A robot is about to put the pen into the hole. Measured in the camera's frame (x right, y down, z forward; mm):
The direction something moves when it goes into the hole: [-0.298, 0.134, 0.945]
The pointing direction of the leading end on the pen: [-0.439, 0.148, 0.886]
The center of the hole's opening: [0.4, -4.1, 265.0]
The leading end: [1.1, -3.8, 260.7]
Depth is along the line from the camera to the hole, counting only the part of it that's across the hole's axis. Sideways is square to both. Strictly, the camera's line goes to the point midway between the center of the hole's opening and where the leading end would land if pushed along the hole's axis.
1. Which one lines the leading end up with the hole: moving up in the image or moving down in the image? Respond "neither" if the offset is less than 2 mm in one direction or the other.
neither
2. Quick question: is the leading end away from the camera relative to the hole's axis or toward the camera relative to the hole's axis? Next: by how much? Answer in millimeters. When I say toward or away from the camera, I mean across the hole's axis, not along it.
toward, 0.9 mm
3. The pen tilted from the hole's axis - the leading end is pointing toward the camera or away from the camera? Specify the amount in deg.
toward, 8°
